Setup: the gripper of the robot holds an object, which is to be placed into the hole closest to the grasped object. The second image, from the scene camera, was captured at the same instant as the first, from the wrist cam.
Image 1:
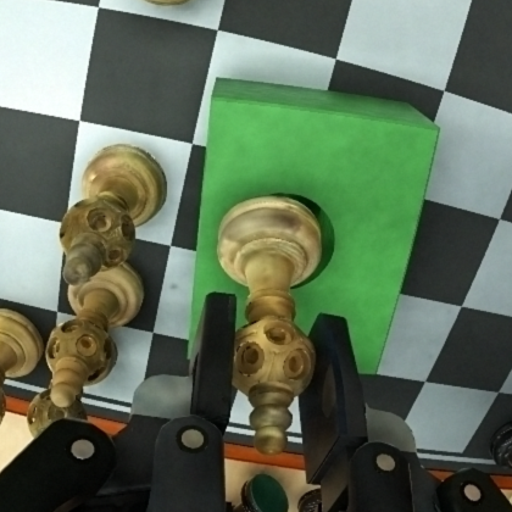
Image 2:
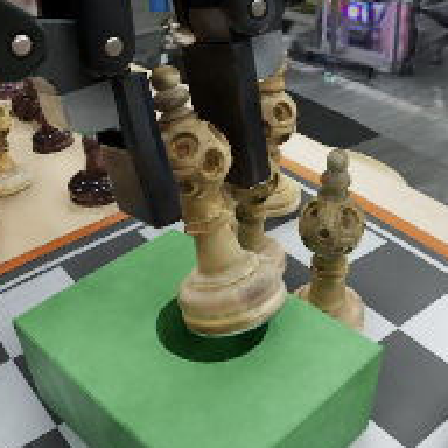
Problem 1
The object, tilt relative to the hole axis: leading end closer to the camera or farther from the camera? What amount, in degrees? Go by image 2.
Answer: Closer, 13.9°
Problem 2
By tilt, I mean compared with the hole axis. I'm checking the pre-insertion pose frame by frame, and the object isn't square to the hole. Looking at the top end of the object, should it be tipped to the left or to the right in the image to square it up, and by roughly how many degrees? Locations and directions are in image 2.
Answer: To the right, about 13.8°
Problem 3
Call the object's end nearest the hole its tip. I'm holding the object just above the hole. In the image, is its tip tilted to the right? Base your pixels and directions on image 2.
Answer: Yes
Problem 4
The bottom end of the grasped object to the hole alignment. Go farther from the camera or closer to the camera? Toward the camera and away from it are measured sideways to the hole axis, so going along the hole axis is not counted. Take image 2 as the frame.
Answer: Farther
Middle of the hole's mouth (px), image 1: (281, 243)
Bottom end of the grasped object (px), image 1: (269, 231)
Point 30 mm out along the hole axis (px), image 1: (289, 295)
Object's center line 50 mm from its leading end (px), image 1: (273, 384)
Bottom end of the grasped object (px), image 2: (236, 309)
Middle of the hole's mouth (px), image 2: (211, 321)
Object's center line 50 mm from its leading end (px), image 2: (179, 134)
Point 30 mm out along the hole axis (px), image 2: (205, 231)
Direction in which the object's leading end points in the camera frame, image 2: [0.26, 0.84, 0.48]
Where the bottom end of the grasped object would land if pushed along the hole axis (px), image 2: (237, 322)
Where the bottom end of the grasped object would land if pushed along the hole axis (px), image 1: (268, 225)
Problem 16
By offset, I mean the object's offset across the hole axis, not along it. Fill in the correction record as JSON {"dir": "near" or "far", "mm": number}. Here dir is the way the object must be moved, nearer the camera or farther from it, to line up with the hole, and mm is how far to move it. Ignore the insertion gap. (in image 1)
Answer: {"dir": "far", "mm": 6.4}
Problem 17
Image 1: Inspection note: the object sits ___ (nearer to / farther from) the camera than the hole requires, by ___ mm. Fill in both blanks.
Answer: Nearer to, 6.4 mm
